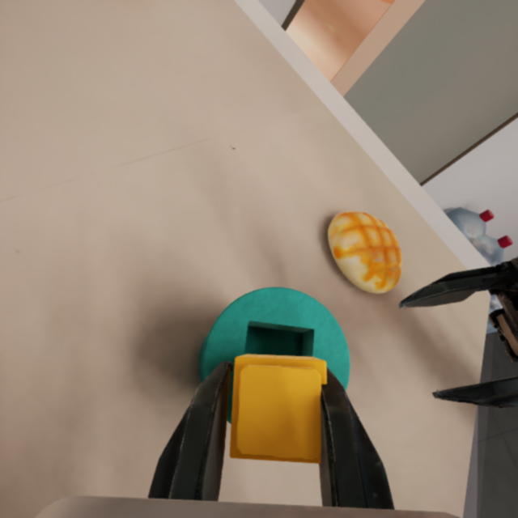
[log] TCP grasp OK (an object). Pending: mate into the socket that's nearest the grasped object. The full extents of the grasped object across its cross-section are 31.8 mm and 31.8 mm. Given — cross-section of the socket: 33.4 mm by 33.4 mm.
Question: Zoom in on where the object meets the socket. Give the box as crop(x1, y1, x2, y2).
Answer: crop(120, 248, 390, 518)
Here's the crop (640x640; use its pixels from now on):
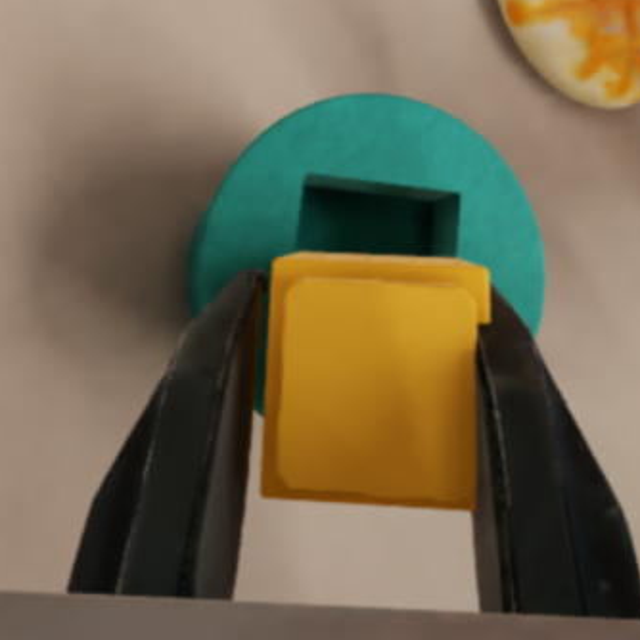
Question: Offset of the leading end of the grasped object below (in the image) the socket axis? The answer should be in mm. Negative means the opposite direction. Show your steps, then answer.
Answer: Leading end at (376, 342), socket at (375, 264)
Gap along the axis ≈ 8.3 mm
Pushed straight in, it lands at (370, 338)
Its miss has a component of 73.5 px toward the bottom of the picture
Scale that way ≈ 5.26 px/mm
Offset = 73.5 / 5.26 = 14.0 mm
Final answer: 14.0
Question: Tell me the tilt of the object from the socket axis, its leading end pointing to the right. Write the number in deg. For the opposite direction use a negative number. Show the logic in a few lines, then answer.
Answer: Leading end at (376, 342)
30 mm back along its center line: (377, 370)
If it were straight, that would be at (405, 362)
The difference has a component of 28.0 px to the left
At about 6.53 px/mm, that's 28.0 / 6.53 = 4.3 mm
Its rear end leans asin(4.3 / 30) = 8° that way, so its leading end points to the right
Final answer: 8
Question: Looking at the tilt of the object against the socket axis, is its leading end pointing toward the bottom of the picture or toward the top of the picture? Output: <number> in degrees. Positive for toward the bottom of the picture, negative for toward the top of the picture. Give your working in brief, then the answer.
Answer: Leading end at (376, 342)
30 mm back along its center line: (377, 370)
If it were straight, that would be at (405, 362)
The difference has a component of 7.4 px toward the bottom of the picture
At about 7.15 px/mm, that's 7.4 / 7.15 = 1.0 mm
Its rear end leans asin(1.0 / 30) = 2° that way, so its leading end points toward the top of the picture
Final answer: -2
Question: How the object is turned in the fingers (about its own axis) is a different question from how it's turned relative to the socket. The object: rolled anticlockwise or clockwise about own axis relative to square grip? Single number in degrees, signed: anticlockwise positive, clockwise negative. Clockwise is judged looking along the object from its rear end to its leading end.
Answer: -1
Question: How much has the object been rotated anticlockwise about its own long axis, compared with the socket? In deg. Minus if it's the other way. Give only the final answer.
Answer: 5
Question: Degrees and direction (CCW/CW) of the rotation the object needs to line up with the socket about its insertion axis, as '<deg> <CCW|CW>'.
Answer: 5 CW
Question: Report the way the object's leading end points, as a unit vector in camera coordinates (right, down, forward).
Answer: [0.06, 0.25, 0.97]
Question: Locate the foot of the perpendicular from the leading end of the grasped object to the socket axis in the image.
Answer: (381, 265)
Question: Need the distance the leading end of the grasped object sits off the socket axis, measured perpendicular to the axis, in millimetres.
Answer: 14.0
